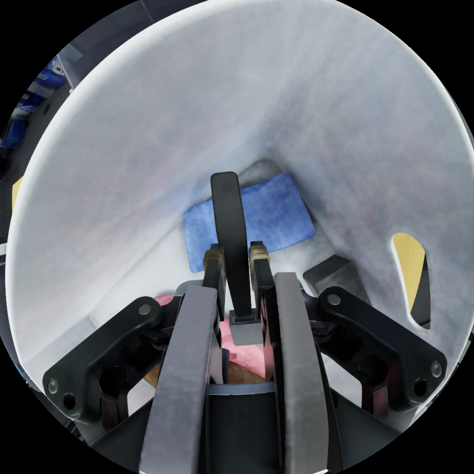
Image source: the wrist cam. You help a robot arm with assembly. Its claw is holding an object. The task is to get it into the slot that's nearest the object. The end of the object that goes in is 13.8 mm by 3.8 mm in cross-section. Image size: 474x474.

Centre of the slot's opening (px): (244, 318)
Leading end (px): (243, 314)
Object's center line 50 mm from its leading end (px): (236, 265)
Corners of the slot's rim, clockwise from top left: (234, 316), (253, 315), (254, 320), (234, 322)
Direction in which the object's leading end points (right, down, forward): [0.11, 0.87, 0.48]
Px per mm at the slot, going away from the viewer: 1.0
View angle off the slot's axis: 35°
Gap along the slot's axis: 1.7 mm
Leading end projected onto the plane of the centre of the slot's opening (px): (244, 316)
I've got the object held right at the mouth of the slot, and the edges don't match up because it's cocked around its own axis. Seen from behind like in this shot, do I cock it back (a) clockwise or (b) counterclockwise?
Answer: a
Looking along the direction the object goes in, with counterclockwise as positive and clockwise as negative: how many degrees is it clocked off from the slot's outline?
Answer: 7°
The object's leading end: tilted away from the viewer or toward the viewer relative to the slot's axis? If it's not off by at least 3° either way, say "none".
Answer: none
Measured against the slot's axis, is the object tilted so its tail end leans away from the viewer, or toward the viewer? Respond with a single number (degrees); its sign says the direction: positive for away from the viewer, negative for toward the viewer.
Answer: -1
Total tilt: 1°
